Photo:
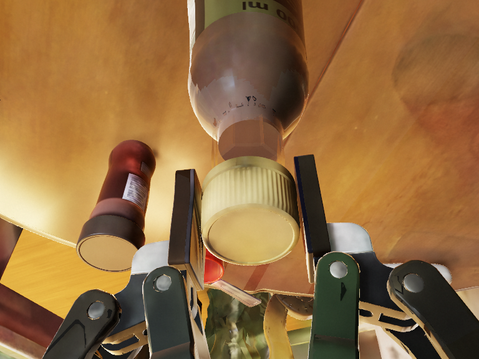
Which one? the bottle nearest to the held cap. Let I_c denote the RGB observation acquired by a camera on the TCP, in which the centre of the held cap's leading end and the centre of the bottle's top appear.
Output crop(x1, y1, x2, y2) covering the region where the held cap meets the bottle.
crop(150, 120, 300, 270)
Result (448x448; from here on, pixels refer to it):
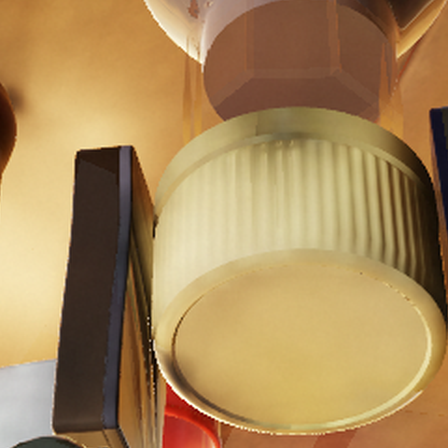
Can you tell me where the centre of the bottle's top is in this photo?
[293, 152]
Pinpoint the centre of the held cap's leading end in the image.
[295, 213]
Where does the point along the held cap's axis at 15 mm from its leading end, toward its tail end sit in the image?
[297, 312]
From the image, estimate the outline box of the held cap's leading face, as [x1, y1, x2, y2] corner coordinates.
[153, 107, 435, 306]
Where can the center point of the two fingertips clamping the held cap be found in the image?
[292, 171]
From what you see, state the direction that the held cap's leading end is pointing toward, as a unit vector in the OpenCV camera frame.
[0.00, -0.70, 0.72]
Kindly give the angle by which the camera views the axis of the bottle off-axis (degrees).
43
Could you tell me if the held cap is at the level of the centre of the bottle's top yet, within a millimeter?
No
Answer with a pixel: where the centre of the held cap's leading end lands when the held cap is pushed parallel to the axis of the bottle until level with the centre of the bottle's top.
[294, 169]
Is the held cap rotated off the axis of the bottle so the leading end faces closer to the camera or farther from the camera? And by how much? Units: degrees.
1 degree closer
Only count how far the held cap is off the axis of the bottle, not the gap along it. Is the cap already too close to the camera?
No
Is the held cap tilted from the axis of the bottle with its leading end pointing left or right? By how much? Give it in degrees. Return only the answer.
0 degrees
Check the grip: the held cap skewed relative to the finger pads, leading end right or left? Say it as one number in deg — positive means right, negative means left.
0
